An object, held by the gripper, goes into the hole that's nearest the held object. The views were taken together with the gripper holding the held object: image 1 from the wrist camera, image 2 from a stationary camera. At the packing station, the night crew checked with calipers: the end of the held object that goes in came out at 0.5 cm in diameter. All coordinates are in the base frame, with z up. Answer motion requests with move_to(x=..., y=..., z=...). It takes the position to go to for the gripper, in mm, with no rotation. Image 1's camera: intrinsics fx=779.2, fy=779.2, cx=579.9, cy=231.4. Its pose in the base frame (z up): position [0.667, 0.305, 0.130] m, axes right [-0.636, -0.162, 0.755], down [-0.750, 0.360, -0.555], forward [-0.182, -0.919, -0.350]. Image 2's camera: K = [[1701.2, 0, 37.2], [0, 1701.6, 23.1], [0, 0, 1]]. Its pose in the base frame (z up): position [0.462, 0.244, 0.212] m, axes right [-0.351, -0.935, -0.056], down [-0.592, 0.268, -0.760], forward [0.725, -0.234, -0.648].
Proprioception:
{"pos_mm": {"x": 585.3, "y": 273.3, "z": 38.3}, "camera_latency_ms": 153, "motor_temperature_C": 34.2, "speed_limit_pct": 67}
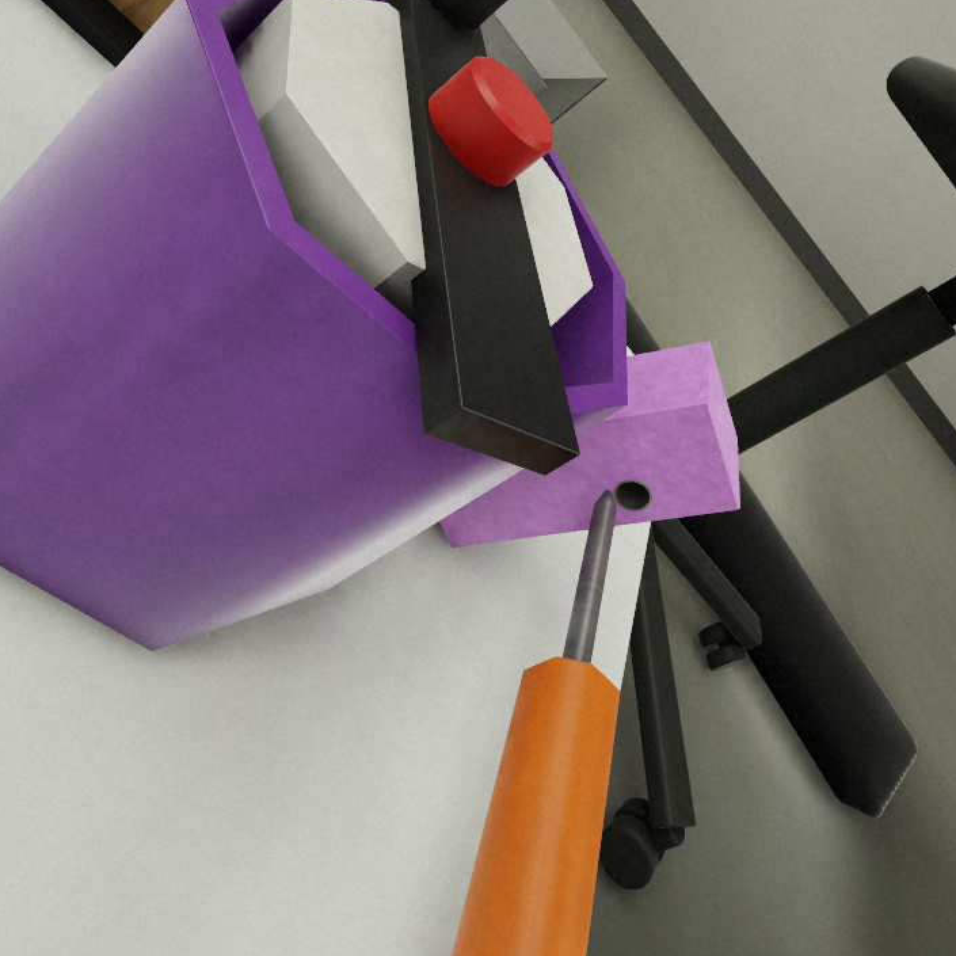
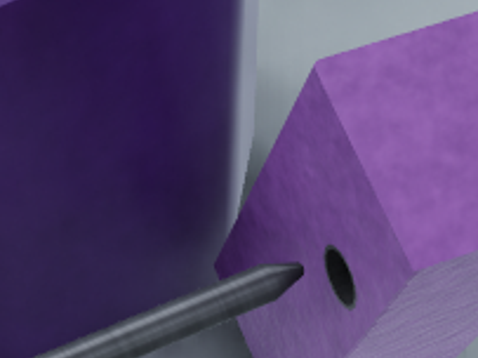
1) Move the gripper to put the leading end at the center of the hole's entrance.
move_to(x=580.2, y=270.8, z=40.7)
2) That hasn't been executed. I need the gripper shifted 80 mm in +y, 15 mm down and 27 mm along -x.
move_to(x=558.3, y=353.3, z=23.3)
